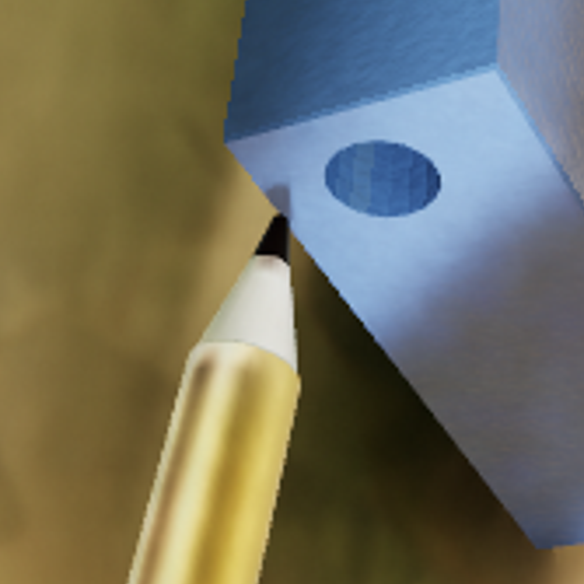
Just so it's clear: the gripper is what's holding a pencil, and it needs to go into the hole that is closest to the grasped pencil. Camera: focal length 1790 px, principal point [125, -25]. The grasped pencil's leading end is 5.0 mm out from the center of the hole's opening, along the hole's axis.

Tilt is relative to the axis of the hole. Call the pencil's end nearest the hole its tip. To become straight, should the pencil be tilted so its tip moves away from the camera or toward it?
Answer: It should be tilted so its tip moves away from the camera.
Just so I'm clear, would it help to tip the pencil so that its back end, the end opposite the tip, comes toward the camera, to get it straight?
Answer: Yes
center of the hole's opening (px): [382, 179]
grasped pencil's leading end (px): [282, 214]
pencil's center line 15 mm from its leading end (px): [242, 379]
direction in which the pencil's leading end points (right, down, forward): [0.25, -0.73, 0.64]
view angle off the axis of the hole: 50 deg
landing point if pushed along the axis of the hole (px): [288, 166]
